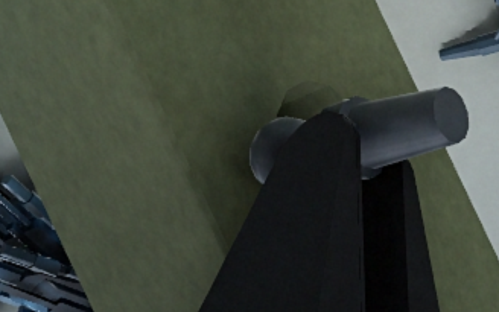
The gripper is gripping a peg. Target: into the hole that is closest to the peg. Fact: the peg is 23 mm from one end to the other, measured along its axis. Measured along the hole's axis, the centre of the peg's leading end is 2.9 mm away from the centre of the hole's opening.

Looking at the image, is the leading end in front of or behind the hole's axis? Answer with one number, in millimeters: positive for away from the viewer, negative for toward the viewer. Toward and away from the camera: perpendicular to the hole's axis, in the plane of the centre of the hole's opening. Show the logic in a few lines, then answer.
Leading end at [261, 162], hole at [323, 140]
Gap along the axis ≈ 2.9 mm
Pushed straight in, it lands at [241, 169]
Its miss has a component of 86.7 px toward the viewer
Scale that way ≈ 6.85 px/mm
Offset = 86.7 / 6.85 = 12.7 mm
So: -12.7
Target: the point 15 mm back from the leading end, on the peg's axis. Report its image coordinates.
[378, 133]
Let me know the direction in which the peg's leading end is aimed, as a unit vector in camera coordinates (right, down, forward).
[-0.71, 0.25, 0.66]
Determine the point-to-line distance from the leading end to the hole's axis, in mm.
12.7
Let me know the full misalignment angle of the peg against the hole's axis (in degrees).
5
